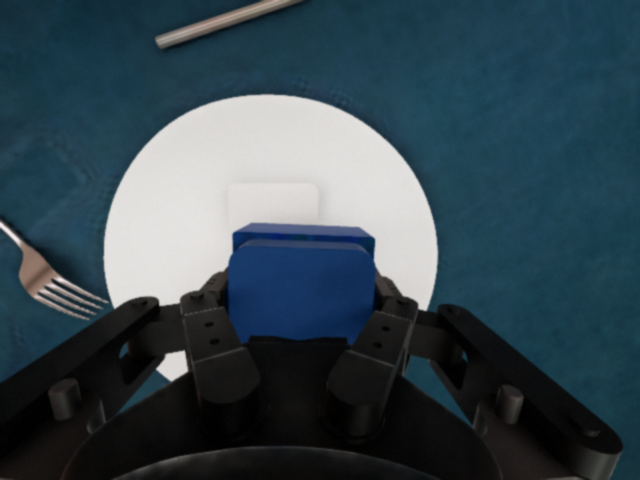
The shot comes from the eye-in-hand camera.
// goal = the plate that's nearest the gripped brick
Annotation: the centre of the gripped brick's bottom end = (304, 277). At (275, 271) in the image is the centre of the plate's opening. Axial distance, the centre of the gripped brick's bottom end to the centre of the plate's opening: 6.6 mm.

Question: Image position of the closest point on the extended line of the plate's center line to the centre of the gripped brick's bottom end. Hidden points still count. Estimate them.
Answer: (273, 274)
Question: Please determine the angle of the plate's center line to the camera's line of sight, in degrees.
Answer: 18
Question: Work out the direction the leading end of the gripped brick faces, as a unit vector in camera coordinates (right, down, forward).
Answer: [-0.03, -0.18, 0.98]
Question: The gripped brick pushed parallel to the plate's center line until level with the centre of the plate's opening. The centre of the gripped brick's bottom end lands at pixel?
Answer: (304, 274)
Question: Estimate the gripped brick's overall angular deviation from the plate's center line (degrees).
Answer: 0
